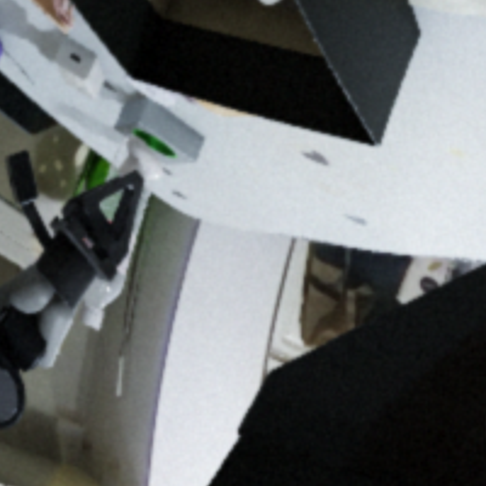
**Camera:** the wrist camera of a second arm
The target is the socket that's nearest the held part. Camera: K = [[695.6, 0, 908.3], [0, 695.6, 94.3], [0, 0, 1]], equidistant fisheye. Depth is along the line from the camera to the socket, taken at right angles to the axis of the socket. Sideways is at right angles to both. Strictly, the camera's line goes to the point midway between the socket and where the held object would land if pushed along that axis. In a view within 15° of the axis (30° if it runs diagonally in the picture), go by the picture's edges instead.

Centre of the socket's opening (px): [154, 143]
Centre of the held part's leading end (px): [147, 154]
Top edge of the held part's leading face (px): [131, 136]
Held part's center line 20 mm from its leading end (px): [136, 169]
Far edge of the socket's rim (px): [152, 148]
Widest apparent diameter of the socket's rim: 47 px
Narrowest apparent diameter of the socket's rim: 10 px
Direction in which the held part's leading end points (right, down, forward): [0.03, -0.63, 0.77]
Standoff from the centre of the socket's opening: 13.6 mm
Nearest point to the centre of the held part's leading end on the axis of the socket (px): [149, 156]
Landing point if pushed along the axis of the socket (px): [152, 142]
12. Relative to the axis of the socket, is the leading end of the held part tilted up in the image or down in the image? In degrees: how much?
Down, 18°
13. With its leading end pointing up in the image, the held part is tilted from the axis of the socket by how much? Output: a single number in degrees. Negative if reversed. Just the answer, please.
-18
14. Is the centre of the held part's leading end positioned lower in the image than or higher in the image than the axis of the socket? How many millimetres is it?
Unclear from this view: probably between 13.0 mm higher and 1.0 mm higher. A closer look or another angle would help.
